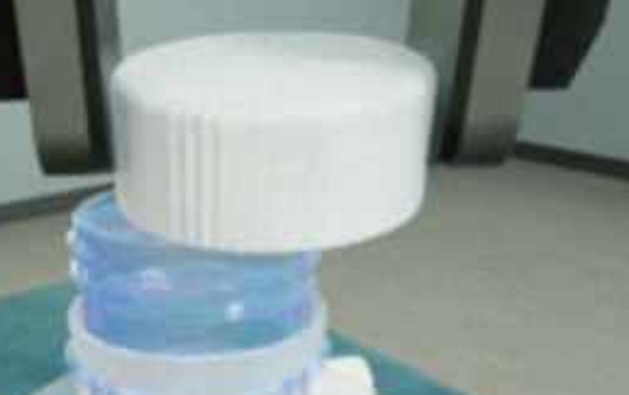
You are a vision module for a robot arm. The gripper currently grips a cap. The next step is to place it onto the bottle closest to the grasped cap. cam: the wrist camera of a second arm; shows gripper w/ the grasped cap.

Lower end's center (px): (267, 194)
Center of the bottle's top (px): (194, 207)
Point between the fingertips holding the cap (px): (269, 78)
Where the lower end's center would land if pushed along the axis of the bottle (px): (266, 222)
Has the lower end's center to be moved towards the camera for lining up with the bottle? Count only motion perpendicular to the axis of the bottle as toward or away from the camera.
No
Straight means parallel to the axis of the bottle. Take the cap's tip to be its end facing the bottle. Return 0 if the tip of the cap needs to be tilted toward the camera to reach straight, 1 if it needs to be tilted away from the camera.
0
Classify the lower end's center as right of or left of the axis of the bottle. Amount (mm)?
Right, 8 mm
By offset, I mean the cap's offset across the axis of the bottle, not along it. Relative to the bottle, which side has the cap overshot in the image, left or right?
Right
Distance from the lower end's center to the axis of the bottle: 10 mm
